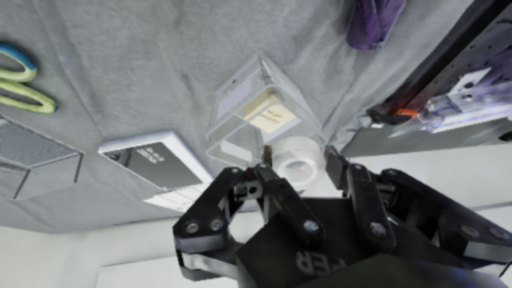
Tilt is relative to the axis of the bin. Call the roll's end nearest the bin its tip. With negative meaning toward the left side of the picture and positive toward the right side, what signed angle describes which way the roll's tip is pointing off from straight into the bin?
+3°
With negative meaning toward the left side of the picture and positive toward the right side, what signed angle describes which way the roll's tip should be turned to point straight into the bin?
-3°
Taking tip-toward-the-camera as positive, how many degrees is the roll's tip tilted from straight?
-21 degrees
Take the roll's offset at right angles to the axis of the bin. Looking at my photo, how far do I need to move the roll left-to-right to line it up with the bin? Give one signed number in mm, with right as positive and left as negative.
-23 mm
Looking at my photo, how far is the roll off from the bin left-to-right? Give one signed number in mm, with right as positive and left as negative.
+23 mm
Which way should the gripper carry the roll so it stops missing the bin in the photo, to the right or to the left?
It should carry it to the left.
